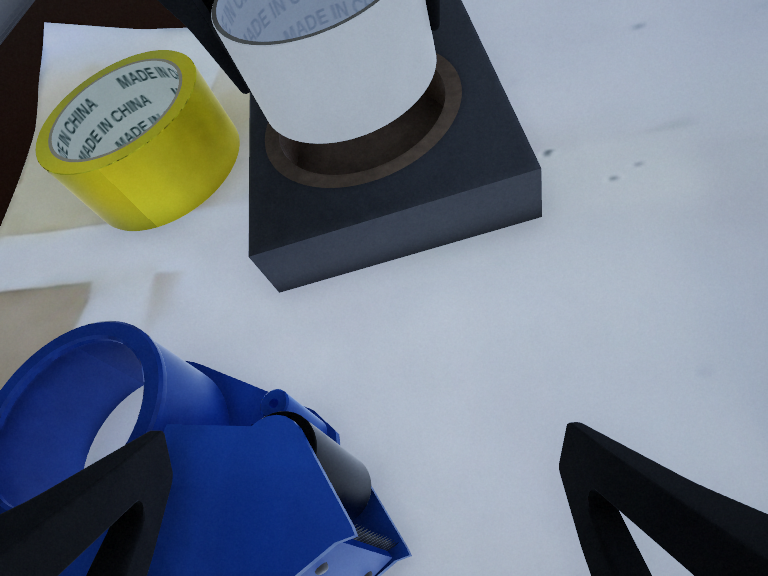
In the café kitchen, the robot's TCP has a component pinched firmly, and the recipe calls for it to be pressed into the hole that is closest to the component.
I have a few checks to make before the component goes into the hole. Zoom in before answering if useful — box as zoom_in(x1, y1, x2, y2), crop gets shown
zoom_in(210, 0, 490, 280)
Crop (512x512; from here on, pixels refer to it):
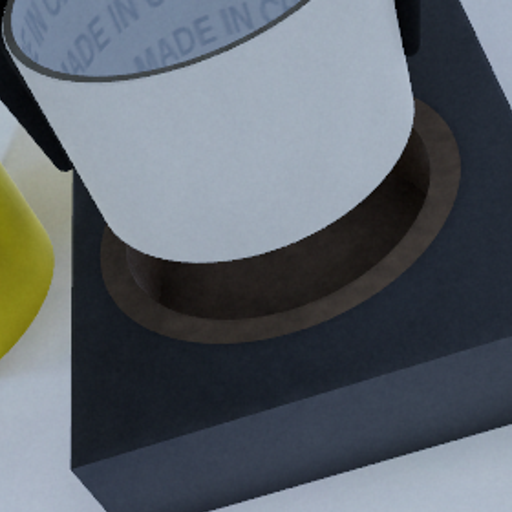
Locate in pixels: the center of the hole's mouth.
(272, 200)
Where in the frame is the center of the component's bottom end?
(251, 142)
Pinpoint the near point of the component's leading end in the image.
(289, 245)
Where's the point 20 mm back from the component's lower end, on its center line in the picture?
(223, 68)
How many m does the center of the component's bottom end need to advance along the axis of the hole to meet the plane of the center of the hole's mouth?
0.017 m
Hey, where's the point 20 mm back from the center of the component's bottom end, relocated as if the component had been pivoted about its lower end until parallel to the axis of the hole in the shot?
(222, 67)
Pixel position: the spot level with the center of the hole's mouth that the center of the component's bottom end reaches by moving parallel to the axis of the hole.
(272, 199)
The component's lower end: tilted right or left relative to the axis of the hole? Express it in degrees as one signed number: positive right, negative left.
-0.3
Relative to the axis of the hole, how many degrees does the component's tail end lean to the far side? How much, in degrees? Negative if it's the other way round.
-1.4
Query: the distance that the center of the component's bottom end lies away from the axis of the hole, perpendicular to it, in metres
0.001
